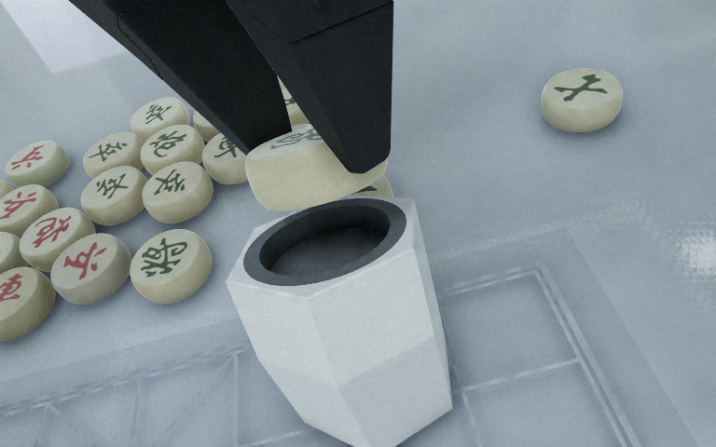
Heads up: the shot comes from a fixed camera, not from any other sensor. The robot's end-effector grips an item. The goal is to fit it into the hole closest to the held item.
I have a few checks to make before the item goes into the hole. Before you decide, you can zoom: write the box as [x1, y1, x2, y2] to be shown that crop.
[230, 110, 500, 380]
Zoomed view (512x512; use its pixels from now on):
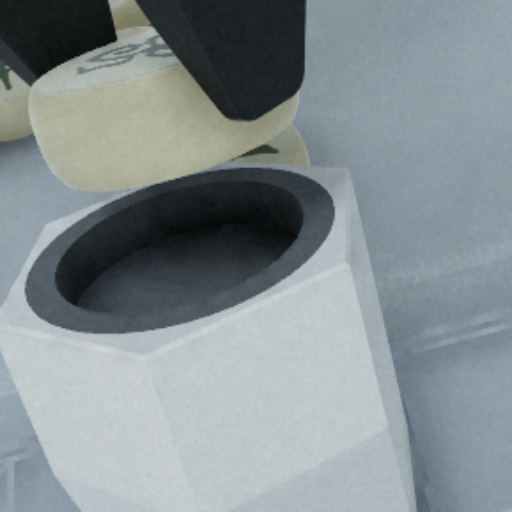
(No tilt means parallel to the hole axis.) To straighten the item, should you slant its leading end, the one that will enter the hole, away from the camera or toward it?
away
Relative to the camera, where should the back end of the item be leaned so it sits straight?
Toward the camera
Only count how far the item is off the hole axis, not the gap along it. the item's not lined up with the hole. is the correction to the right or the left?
to the left
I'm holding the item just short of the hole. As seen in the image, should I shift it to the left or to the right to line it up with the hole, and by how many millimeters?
To the left, 4.3 mm
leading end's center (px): (179, 141)
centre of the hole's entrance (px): (178, 241)
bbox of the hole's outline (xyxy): [55, 180, 303, 313]
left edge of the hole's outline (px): (54, 279)
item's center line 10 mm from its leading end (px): (157, 73)
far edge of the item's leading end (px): (169, 114)
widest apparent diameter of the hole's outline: 258 px
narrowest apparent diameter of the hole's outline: 113 px
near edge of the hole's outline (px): (195, 301)
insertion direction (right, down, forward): [0.24, 0.87, 0.43]
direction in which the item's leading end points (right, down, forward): [0.27, 0.90, 0.34]
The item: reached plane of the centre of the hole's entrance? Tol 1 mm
no
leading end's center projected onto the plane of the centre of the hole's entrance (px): (209, 242)
